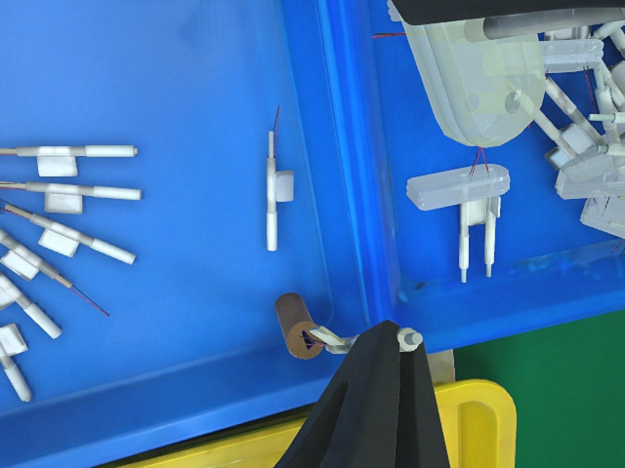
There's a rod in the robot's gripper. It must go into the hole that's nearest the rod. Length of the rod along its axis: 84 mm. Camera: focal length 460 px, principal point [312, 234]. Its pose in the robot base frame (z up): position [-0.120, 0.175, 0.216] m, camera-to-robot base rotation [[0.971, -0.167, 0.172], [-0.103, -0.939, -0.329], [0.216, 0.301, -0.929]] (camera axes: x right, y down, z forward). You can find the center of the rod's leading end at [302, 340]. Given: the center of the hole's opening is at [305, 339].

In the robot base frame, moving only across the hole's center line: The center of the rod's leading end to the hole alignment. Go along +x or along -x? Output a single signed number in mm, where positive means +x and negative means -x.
2.9

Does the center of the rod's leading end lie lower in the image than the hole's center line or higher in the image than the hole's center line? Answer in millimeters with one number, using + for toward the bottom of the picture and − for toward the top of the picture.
1.0

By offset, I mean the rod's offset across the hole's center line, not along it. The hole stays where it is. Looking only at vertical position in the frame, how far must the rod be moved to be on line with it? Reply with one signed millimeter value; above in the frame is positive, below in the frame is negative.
+1.0 mm

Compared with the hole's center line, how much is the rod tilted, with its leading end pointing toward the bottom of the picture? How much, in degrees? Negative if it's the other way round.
1

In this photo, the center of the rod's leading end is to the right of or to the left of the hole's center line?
Left

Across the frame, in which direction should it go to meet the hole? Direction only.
right

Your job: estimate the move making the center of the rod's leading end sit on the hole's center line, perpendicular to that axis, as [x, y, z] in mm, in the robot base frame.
[2.9, 0.4, -0.1]

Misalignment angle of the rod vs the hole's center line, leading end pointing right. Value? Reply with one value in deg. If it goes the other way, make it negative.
-12

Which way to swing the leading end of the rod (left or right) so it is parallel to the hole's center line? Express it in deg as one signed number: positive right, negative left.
12

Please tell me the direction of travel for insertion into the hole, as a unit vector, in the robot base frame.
[0.05, -0.55, -0.83]

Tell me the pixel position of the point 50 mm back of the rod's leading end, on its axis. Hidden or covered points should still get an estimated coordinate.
[351, 332]

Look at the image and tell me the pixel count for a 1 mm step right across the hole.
2.3

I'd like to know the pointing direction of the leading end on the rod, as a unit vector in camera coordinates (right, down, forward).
[-0.28, 0.26, 0.92]

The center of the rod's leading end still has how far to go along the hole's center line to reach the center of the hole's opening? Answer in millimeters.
Hard to tell when looking along the axis: roughly 11 to 33 mm. A look from the side would help.

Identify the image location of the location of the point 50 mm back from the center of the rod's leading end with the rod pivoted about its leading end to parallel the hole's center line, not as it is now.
[312, 334]

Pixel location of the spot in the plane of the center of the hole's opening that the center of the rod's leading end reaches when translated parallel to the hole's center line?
[299, 342]
